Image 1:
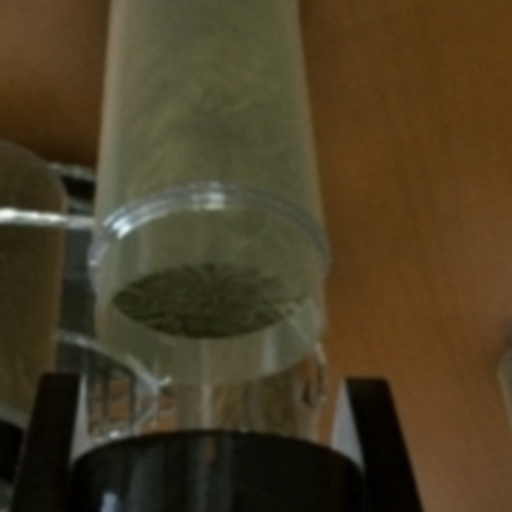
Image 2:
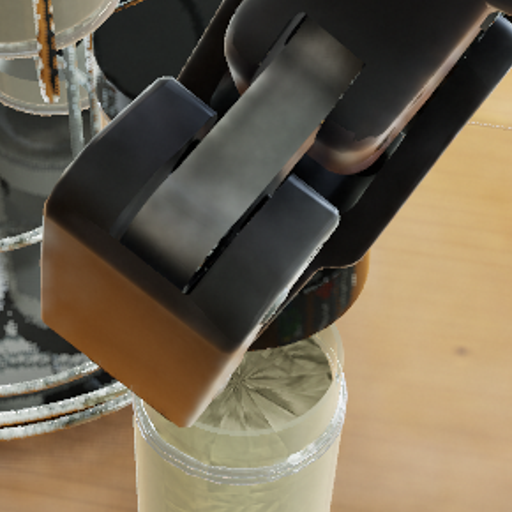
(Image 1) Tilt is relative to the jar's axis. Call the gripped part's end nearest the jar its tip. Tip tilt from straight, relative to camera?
6° toward the camera.
